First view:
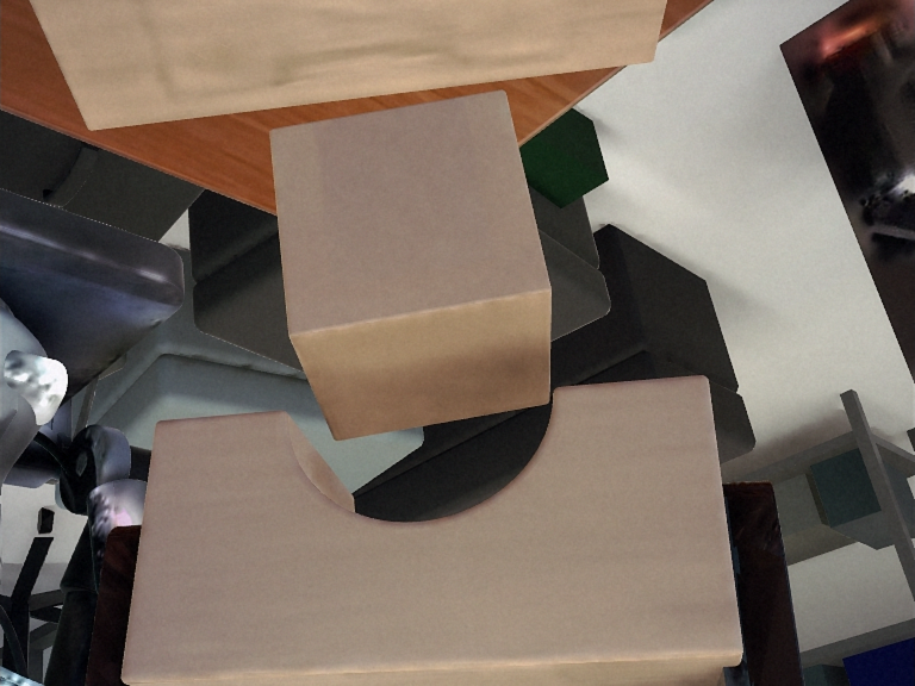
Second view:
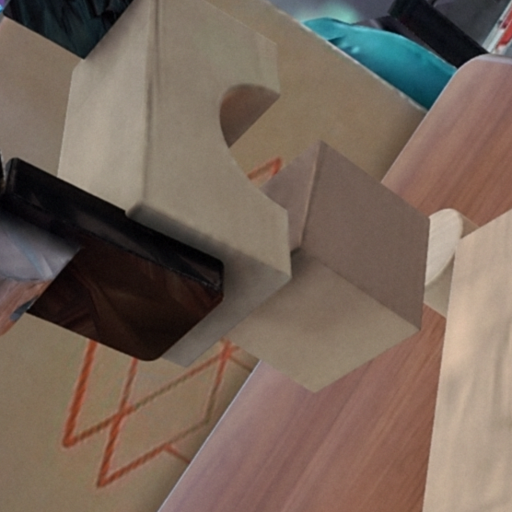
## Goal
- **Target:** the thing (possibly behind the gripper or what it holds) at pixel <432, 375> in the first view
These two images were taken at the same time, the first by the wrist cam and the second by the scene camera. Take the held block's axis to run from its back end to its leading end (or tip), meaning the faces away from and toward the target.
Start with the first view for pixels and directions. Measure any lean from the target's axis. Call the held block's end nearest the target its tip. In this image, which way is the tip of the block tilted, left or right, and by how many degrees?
Right, 8.6 degrees
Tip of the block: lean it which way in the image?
Left
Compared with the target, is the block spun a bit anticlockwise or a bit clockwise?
anticlockwise
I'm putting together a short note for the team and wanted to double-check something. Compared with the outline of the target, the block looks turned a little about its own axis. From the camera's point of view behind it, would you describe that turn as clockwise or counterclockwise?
Counterclockwise
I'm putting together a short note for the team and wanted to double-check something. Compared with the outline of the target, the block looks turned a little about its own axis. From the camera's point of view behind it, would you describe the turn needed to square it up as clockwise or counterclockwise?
Clockwise
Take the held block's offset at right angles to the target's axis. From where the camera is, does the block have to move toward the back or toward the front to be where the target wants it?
front
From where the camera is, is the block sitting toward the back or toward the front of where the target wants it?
back
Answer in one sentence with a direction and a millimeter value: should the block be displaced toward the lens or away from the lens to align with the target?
It should be displaced 3.4 mm toward the lens.
